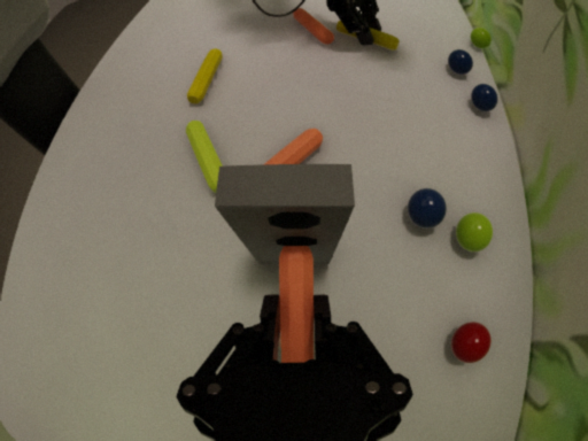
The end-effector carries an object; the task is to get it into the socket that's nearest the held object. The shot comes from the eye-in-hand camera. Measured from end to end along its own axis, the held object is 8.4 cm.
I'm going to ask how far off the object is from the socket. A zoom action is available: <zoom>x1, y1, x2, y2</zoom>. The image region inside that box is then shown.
<zoom>210, 190, 380, 360</zoom>
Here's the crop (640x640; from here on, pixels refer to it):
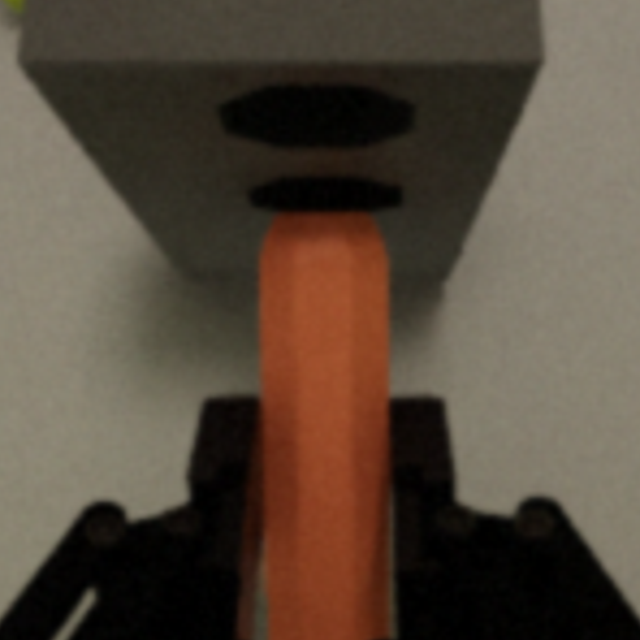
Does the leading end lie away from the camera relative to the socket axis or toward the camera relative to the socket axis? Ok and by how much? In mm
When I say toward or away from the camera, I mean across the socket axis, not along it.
Unclear from this view: probably between 5.0 mm toward and 6.0 mm away. I'd look again from closer, or from another side.
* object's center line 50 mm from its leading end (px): [327, 538]
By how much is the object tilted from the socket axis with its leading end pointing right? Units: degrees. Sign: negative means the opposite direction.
-1
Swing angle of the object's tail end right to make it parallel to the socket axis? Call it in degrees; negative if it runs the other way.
-1
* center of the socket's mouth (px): [325, 197]
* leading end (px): [323, 212]
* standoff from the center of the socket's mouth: 2.9 mm
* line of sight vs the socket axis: 75 degrees
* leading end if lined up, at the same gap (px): [325, 216]
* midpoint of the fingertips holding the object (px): [327, 427]
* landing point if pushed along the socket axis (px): [323, 194]
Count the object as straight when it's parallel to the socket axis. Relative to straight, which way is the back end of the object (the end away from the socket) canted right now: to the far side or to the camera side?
Far side
